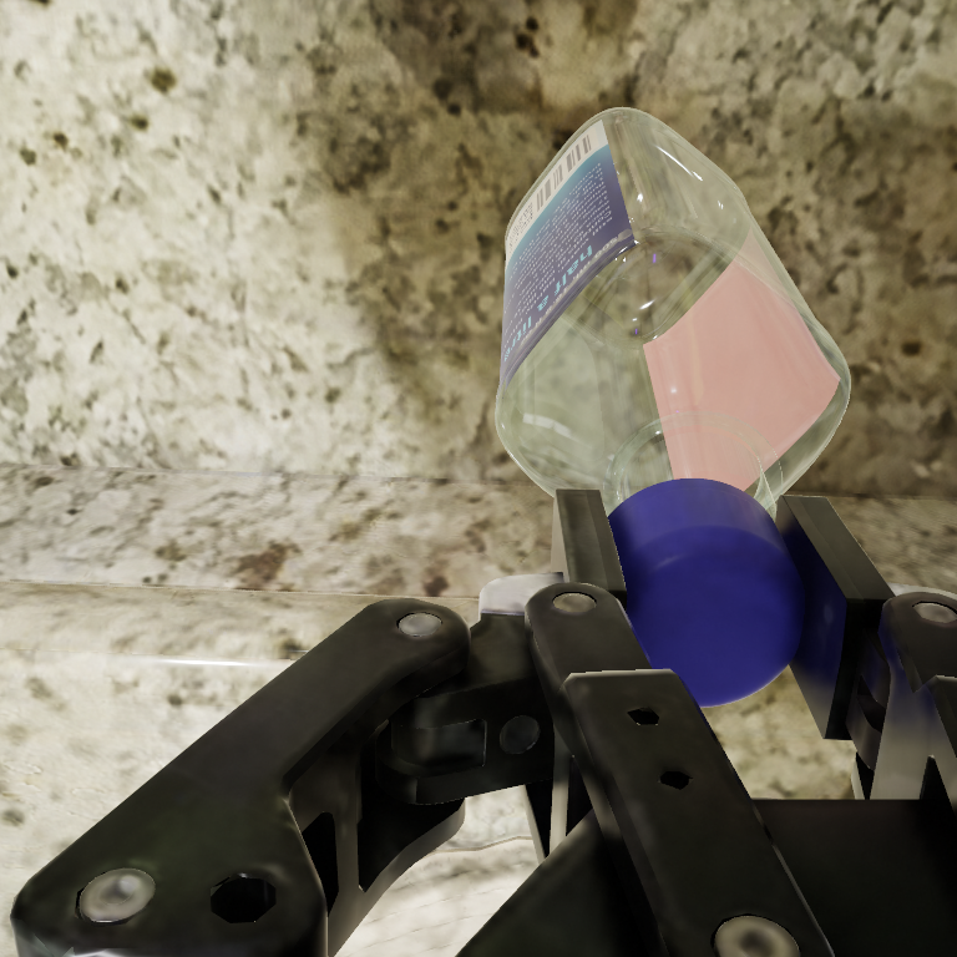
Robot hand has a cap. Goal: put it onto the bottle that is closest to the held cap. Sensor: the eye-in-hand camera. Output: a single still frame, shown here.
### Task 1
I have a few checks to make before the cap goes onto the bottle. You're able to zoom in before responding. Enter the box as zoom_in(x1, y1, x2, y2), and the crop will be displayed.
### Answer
zoom_in(460, 400, 850, 790)
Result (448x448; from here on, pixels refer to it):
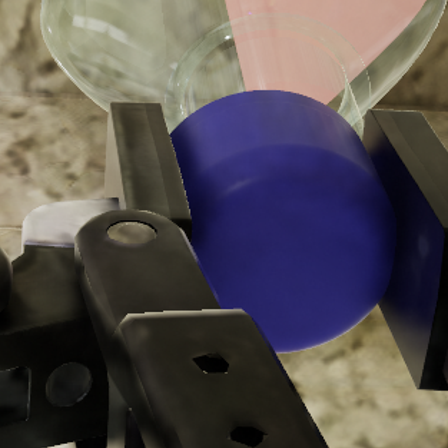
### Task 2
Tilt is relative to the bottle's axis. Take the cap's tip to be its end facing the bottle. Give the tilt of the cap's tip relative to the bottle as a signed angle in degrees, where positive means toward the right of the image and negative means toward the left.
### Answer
-3°
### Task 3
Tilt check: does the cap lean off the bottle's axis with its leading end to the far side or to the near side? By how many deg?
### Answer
6° to the far side
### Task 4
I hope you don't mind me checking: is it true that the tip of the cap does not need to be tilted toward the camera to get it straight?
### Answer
No
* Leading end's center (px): [258, 189]
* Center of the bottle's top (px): [280, 156]
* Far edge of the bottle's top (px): [295, 224]
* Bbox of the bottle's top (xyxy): [191, 81, 370, 226]
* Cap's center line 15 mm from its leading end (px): [276, 246]
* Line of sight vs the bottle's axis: 35°
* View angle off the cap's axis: 31°
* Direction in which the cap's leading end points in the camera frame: [0.02, -0.41, 0.91]
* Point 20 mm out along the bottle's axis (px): [302, 242]
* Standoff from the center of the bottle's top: 7.3 mm
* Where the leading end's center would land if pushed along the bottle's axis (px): [251, 160]
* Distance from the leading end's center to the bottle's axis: 4.1 mm
